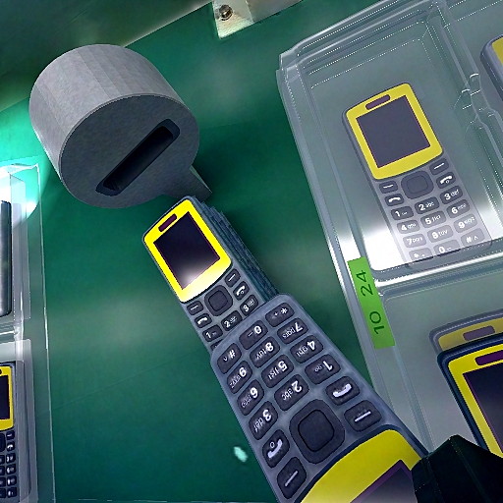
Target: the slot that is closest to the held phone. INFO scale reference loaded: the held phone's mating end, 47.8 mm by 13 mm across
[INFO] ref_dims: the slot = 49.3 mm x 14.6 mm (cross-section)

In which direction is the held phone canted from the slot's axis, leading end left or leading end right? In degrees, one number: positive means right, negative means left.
0.1
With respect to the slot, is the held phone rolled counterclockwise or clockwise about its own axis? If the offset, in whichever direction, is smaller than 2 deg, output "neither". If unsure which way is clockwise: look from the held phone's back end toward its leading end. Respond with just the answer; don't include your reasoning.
clockwise
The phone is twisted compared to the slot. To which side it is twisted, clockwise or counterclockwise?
Clockwise
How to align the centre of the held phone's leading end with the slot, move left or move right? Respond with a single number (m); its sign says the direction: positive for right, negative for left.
-0.0005
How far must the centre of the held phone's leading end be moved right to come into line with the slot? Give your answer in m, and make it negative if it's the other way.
-0.0005
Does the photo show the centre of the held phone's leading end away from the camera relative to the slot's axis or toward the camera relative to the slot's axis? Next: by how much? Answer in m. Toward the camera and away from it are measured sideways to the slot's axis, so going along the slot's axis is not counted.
away, 0.0002 m
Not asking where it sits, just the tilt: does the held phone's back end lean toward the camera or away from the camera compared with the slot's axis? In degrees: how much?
toward, 25.4 deg
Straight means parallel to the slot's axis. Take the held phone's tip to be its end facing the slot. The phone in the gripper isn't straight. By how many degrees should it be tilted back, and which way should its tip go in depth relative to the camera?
25.4°, tip toward the camera
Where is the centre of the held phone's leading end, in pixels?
[247, 321]
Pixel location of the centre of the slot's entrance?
[138, 160]
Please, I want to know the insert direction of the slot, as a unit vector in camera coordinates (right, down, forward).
[-0.57, -0.78, 0.27]
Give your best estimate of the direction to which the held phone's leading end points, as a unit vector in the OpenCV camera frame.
[-0.50, -0.57, 0.65]
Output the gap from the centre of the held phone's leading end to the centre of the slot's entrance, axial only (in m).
0.1099 m
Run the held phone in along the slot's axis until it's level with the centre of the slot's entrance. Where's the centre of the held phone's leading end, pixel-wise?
[139, 160]
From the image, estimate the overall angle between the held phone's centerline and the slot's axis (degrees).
25.4 deg
